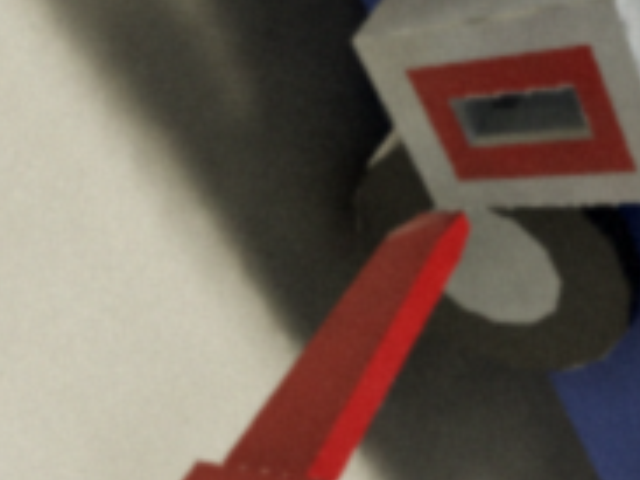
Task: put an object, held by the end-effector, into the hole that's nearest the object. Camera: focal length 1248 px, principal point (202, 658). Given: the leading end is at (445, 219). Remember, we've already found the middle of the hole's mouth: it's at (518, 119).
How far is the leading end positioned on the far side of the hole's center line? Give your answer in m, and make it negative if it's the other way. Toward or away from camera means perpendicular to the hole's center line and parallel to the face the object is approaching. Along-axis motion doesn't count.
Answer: 0.0089
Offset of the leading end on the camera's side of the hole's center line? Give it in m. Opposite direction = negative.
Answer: -0.0089
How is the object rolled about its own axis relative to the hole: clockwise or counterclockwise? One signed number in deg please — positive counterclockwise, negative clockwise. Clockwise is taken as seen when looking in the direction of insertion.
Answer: 1.6
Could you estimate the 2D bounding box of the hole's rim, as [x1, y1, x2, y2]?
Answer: [453, 90, 587, 145]
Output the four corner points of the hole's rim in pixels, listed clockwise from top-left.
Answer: (453, 103), (570, 90), (587, 136), (471, 145)
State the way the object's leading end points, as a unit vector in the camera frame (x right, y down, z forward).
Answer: [0.56, -0.79, 0.25]
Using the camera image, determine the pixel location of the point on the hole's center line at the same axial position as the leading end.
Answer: (481, 172)
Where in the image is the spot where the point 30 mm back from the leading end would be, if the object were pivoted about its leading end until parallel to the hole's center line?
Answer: (289, 439)
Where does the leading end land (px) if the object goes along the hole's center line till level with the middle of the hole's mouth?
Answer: (480, 169)
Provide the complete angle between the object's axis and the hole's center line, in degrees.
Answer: 0.4 degrees
